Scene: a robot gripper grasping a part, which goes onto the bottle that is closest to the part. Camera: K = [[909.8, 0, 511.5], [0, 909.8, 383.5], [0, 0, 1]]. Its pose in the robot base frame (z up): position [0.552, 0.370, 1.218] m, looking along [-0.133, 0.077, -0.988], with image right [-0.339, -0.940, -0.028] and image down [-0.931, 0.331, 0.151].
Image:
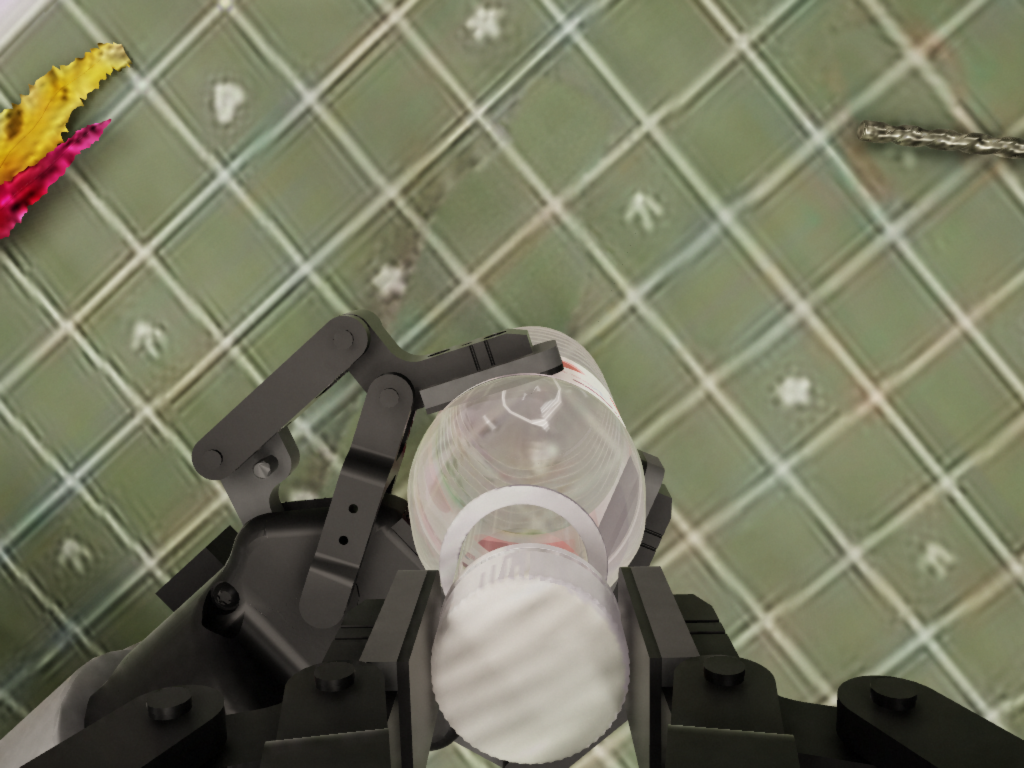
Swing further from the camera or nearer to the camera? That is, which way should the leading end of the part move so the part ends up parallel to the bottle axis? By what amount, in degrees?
Further, 0.2 degrees
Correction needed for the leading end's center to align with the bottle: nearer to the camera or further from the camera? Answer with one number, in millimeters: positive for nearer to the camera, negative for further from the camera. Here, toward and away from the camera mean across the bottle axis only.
+2.4
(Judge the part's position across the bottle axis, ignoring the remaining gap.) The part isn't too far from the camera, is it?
Yes, it is.
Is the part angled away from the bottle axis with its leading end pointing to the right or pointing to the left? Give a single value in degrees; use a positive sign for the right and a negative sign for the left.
-0.2
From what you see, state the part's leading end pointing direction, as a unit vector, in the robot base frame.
[0.00, 0.00, -1.00]
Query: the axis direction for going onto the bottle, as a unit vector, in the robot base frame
[0.00, 0.00, -1.00]
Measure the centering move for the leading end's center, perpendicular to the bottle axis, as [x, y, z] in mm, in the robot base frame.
[2.8, 0.7, 0.0]
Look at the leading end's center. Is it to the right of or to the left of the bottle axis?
Right
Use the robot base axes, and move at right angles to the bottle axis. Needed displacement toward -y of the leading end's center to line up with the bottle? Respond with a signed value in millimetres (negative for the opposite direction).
-0.7
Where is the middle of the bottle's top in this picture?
(523, 567)
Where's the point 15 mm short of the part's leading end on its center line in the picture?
(529, 671)
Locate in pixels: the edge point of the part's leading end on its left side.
(439, 627)
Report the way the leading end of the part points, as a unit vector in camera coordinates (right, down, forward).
[0.02, -0.15, 0.99]
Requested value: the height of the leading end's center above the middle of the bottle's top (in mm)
23.9 mm
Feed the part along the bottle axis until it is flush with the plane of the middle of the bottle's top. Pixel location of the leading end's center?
(531, 579)
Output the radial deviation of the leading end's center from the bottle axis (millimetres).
2.9 mm
